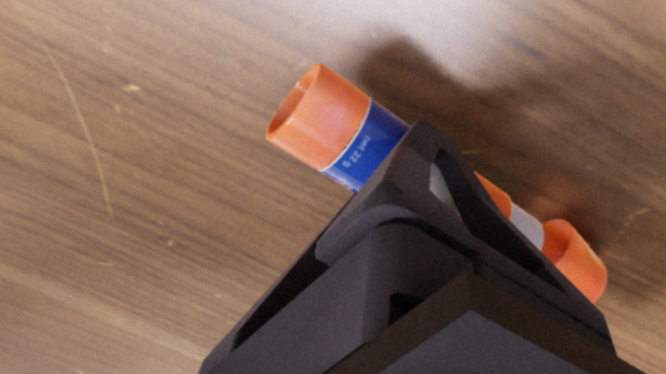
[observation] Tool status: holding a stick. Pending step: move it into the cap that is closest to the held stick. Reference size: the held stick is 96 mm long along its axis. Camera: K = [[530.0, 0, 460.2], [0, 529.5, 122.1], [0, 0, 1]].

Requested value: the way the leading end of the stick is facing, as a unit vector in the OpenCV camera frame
[0.72, 0.54, 0.42]
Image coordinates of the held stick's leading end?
(518, 247)
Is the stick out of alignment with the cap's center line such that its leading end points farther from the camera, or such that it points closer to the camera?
Farther
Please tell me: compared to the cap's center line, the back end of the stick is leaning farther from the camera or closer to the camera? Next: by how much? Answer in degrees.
7 degrees closer
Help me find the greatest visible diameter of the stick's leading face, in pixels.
67
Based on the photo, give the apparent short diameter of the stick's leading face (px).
42
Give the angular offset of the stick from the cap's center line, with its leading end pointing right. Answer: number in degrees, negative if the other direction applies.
11
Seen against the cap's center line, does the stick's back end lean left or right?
Left
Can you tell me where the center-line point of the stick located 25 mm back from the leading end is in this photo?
(469, 215)
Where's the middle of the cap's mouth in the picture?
(542, 246)
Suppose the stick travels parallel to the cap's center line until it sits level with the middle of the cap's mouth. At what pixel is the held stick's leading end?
(536, 266)
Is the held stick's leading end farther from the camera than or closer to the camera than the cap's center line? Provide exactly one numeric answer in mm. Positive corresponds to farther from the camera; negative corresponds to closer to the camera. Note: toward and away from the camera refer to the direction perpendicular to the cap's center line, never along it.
-6.9
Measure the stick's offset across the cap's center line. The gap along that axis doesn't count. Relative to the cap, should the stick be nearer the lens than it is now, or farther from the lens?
Farther
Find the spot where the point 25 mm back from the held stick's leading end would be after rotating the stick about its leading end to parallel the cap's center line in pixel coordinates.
(476, 202)
